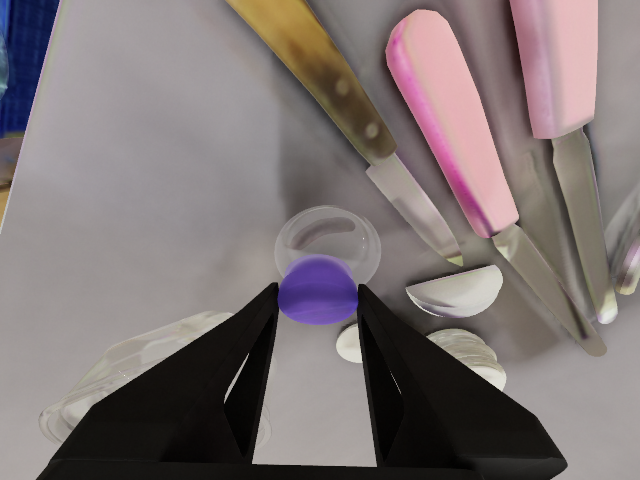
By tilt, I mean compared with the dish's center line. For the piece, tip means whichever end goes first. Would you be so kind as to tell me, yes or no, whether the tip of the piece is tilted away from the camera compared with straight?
No
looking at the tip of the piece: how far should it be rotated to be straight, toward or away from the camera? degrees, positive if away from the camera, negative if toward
+17°
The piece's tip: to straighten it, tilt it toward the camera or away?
Away, by 17°.
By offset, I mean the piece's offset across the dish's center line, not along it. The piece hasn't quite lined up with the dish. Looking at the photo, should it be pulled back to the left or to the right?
It should be pulled back to the right.
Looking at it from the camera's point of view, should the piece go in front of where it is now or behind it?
front
